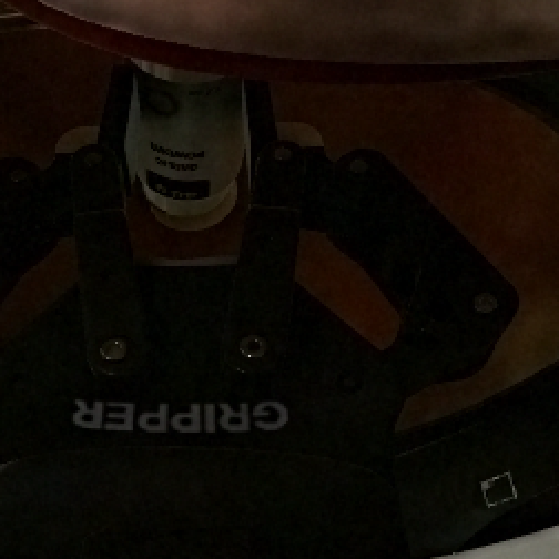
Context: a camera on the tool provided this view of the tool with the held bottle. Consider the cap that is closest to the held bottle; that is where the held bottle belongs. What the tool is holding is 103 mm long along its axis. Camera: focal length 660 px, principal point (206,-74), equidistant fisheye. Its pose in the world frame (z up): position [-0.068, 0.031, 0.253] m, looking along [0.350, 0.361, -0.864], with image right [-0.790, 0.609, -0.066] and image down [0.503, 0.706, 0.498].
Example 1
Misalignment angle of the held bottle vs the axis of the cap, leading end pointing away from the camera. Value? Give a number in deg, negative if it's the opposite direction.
11
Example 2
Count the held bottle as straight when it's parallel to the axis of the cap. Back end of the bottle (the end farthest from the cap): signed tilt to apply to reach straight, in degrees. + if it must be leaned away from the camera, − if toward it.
11°
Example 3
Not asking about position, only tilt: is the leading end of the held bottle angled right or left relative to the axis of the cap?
Left
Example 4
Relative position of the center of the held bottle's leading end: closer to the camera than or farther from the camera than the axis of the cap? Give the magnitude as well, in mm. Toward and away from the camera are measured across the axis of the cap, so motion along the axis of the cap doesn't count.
Closer, 5.4 mm
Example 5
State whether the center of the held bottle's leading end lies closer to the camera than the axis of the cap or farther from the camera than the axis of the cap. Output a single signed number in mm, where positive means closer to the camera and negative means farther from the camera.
5.4
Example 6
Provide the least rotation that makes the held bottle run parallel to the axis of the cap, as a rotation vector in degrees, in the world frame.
[7, -4, 11]
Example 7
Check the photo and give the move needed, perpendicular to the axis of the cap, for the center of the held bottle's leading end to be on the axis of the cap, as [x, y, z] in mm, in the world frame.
[0.8, -0.4, -5.3]
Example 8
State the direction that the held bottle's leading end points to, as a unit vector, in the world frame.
[0.64, 0.76, -0.15]
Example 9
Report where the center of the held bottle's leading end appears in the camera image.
(186,178)
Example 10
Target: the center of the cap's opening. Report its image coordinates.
(188,178)
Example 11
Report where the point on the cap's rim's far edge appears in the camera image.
(179,146)
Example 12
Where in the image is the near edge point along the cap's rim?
(198,213)
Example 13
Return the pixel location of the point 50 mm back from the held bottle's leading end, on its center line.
(188,109)
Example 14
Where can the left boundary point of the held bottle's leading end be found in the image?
(144,186)
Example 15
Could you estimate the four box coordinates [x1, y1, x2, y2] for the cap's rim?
[143, 145, 234, 214]
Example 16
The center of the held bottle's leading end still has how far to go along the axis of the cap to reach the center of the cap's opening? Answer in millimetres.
6.6 mm
